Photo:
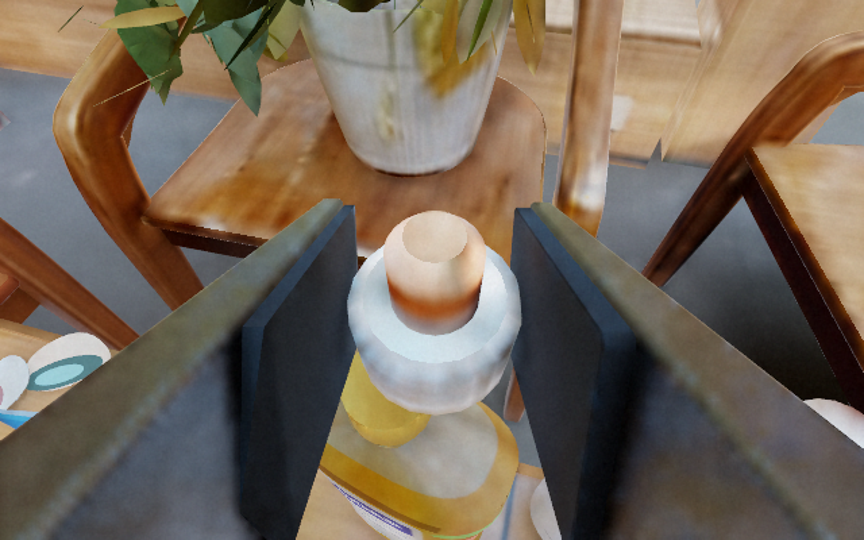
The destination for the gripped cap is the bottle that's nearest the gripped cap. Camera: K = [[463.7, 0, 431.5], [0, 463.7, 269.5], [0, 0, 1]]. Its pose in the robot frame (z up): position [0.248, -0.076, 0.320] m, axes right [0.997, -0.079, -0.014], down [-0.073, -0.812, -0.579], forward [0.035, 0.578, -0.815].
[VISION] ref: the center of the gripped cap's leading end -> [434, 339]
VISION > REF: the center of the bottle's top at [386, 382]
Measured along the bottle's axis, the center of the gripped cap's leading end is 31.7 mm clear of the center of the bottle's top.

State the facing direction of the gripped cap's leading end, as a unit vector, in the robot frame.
[0.00, 0.05, -1.00]
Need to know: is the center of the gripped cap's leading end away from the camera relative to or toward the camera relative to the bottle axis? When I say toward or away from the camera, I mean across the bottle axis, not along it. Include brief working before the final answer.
Leading end at [434, 339], bottle at [386, 382]
Gap along the axis ≈ 31.7 mm
Pushed straight on, it lands at [436, 394]
Its miss has a component of 19.4 px toward the camera
Scale that way ≈ 3.61 px/mm
Offset = 19.4 / 3.61 = 5.4 mm
Answer: toward
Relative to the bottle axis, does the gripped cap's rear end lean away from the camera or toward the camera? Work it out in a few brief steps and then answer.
If it were straight, the gripped cap would be seen about 27° from end-on
It's seen about 24° from end-on
Its rear end leans 27 - 24 = 3° toward the camera, so its leading end points away from the camera
Answer: toward
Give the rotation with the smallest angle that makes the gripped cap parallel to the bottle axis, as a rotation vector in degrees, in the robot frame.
[-3, 0, 0]
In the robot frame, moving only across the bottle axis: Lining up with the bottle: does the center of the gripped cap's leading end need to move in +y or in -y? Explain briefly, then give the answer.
Move right ≈ -12.6 mm, along [1.00, 0.08, 0.00]
Move away from the camera ≈ 5.4 mm, along [-0.08, 1.00, 0.00]
y: -12.6 × 0.08 + 5.4 × 1.0 = 4.4 mm
Answer: +y
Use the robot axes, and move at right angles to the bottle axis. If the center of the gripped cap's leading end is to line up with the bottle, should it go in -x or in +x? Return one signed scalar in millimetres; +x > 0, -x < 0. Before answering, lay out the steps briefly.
Move right ≈ -12.6 mm, along [1.00, 0.08, 0.00]
Move away from the camera ≈ 5.4 mm, along [-0.08, 1.00, 0.00]
x: -12.6 × 1.0 + 5.4 × -0.08 = -13.0 mm
Answer: -13.0
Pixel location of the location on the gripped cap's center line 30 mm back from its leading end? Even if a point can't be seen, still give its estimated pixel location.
[434, 259]
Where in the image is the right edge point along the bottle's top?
[432, 375]
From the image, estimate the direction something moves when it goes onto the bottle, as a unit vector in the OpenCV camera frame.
[0.01, 0.58, 0.82]
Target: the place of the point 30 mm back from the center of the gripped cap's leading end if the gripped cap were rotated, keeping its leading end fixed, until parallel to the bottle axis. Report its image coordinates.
[433, 251]
